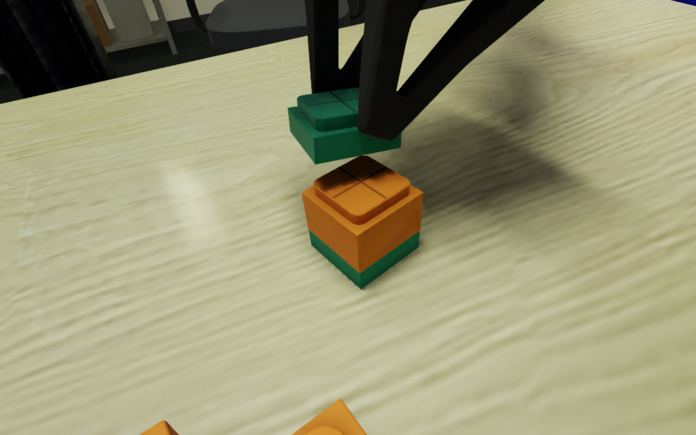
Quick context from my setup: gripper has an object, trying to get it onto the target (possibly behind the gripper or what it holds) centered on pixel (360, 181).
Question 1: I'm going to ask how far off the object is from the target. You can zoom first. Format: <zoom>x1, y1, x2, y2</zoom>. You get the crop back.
<zoom>220, 50, 420, 250</zoom>
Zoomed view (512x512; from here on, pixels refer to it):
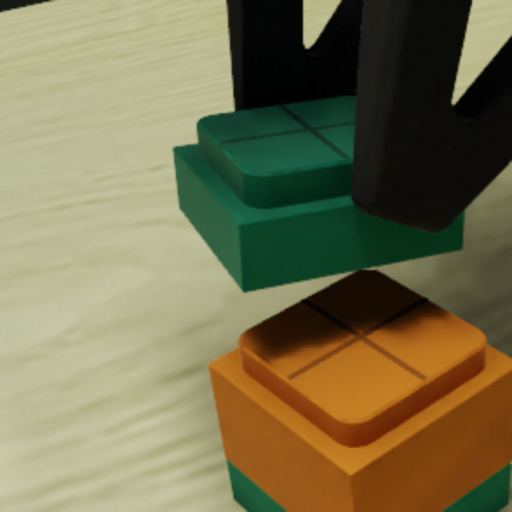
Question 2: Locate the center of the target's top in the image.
(360, 336)
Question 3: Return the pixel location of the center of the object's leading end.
(313, 227)
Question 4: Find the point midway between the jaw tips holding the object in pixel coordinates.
(331, 185)
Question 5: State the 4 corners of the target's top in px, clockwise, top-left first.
(226, 336), (368, 260), (498, 336), (351, 429)
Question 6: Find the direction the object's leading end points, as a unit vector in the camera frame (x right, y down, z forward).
[0.02, 0.83, 0.56]
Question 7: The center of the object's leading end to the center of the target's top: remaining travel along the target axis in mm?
9.0 mm
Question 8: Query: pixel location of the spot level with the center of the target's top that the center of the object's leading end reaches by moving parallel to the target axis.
(318, 280)
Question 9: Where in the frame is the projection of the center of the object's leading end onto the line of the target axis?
(357, 282)
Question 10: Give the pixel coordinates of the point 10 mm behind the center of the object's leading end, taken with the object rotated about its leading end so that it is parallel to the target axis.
(308, 164)
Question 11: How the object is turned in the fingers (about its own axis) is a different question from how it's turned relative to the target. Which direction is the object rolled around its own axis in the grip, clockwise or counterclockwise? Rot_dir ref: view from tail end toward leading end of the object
Clockwise
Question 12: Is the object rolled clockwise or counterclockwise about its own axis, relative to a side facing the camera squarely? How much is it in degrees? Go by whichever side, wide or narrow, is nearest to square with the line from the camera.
21° counterclockwise
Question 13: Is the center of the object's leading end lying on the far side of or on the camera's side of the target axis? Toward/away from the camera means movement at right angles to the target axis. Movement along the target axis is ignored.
Far side
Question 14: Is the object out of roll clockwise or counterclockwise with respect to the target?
Clockwise
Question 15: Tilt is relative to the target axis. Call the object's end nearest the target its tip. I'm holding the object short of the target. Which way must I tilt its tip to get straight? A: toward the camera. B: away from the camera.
B
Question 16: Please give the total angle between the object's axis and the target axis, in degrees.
9
